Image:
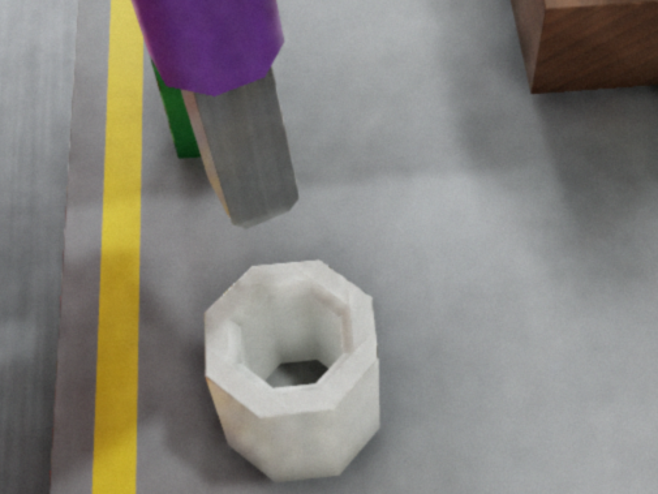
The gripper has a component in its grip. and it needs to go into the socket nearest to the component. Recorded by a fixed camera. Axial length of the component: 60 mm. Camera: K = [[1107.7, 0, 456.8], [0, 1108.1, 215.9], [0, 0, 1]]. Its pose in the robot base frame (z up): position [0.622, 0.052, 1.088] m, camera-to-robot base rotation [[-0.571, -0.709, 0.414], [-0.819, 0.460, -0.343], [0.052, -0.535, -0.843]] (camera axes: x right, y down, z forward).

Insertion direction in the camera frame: [-0.05, 0.53, 0.84]

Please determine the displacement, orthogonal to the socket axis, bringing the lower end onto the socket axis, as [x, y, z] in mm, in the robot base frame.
[-4.9, 0.7, 0.0]

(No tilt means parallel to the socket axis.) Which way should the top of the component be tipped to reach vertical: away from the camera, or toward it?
toward

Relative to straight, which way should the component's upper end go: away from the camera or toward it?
Its upper end should go toward the camera.

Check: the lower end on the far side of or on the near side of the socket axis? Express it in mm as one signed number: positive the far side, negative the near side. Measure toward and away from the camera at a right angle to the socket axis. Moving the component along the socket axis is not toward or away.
+4.8

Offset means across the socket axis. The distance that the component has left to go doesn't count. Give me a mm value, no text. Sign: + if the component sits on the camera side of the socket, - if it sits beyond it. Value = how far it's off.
-4.8

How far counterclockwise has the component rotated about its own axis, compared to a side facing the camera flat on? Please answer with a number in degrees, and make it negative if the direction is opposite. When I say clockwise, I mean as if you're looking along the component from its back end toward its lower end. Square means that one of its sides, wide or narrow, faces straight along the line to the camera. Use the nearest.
+10.9

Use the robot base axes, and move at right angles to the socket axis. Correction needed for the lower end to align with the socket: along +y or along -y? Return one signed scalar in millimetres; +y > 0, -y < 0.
+0.7

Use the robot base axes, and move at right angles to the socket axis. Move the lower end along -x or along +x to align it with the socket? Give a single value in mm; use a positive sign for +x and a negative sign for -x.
-4.9

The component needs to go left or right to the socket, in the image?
Right

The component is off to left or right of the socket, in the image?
Left

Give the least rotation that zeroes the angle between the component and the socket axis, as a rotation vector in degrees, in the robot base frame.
[1, -7, 0]

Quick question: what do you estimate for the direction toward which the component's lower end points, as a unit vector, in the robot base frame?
[-0.12, -0.01, -0.99]
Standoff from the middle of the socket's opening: 24.4 mm

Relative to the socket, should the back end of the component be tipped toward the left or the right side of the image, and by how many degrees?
Toward the right side, 2.9 degrees
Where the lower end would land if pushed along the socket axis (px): [276, 304]
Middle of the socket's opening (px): [290, 335]
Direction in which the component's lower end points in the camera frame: [0.02, 0.61, 0.79]
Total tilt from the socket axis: 6.6 degrees
